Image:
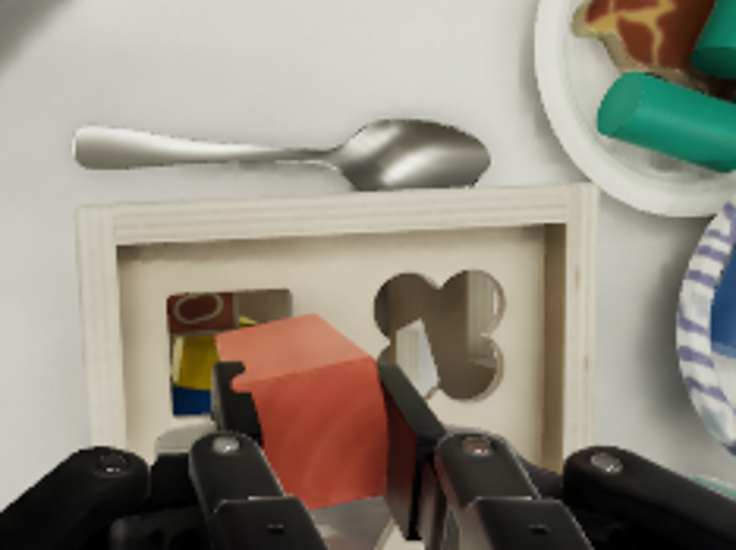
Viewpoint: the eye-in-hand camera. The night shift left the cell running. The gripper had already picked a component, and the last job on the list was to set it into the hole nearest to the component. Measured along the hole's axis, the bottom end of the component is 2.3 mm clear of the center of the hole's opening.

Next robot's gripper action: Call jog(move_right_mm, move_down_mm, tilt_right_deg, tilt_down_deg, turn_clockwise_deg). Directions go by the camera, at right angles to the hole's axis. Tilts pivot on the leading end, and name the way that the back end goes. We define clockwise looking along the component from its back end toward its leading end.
jog(-12.2, -5.1, 5, -3, 11)

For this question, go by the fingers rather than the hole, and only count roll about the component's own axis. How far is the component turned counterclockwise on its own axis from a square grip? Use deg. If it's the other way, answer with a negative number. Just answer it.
13

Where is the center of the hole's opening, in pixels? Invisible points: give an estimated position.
[231, 354]

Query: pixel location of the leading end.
[276, 373]

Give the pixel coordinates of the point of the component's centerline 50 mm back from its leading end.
[307, 425]

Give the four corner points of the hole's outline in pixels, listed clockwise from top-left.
[165, 294], [291, 287], [294, 411], [171, 420]

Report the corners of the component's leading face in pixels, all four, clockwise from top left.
[214, 334], [316, 310], [337, 410], [237, 433]

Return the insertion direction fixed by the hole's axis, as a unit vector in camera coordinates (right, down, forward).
[-0.11, -0.12, 0.99]

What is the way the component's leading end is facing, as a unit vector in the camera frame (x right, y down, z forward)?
[-0.01, -0.16, 0.99]

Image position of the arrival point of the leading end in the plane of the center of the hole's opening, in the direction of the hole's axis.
[274, 371]

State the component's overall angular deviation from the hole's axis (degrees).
6°
